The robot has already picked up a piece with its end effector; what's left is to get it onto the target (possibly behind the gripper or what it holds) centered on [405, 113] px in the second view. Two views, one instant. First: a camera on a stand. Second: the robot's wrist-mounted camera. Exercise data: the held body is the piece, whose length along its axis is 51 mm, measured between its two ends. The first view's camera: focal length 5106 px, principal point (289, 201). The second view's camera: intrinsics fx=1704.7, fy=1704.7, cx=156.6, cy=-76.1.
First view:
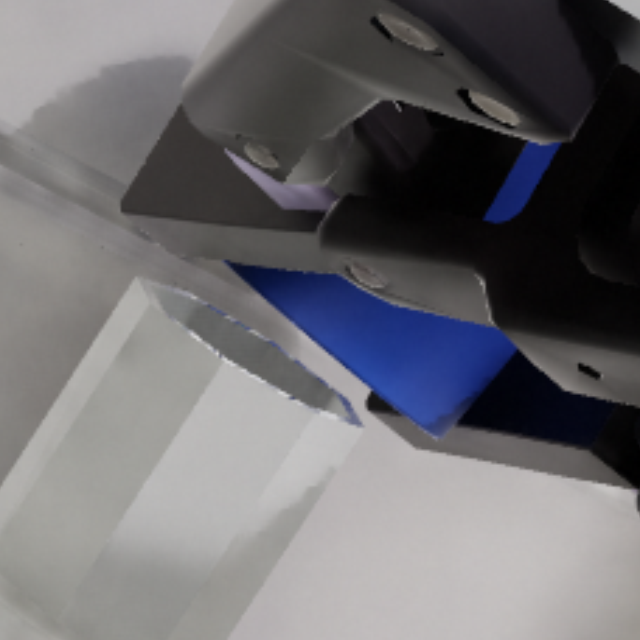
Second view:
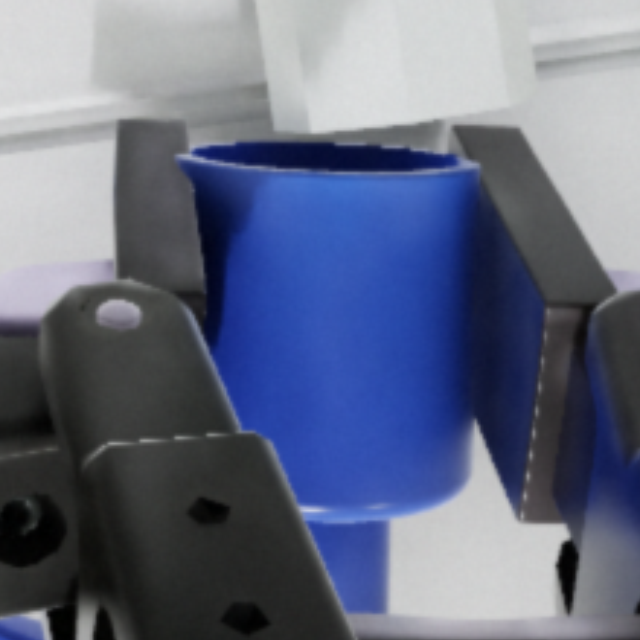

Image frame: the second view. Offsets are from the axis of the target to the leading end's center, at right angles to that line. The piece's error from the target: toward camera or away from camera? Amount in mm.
Away from camera, 3.3 mm.

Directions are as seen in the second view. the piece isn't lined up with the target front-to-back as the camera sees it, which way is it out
back, away from the camera

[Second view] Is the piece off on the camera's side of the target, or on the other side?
the other side

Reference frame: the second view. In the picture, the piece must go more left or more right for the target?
More right

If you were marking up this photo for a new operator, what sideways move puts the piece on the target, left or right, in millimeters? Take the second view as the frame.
Right, 8.2 mm

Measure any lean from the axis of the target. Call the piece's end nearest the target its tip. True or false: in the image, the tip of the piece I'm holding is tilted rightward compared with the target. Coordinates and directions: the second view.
True
